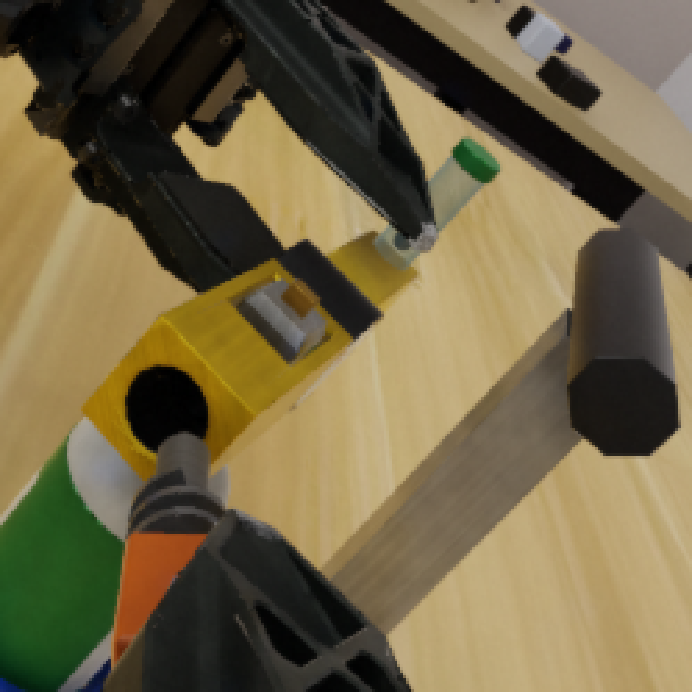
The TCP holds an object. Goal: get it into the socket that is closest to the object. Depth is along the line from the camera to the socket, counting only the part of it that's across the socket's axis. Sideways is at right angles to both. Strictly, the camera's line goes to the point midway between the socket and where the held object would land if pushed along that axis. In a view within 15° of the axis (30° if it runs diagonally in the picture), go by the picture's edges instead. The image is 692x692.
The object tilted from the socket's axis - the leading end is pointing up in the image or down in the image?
Up

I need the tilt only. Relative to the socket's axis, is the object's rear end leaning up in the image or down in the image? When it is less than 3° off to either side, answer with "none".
Down

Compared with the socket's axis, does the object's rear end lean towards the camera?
Yes

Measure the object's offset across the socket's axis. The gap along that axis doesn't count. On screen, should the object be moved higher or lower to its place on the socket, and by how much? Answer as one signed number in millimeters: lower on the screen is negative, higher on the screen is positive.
+4 mm

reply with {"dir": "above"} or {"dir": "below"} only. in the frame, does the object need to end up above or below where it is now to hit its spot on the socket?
{"dir": "above"}

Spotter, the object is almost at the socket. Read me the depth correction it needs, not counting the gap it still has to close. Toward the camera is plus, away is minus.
-3 mm

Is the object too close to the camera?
Yes.

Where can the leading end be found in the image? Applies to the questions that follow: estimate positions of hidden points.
(185, 438)

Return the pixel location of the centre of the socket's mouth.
(165, 412)

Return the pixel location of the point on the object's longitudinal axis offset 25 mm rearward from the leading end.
(175, 564)

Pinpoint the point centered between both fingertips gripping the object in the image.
(172, 626)

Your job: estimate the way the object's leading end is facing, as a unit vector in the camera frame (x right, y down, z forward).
[0.00, -0.27, 0.96]

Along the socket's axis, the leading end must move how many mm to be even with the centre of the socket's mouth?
4 mm

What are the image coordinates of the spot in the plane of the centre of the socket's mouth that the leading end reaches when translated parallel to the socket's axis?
(198, 429)
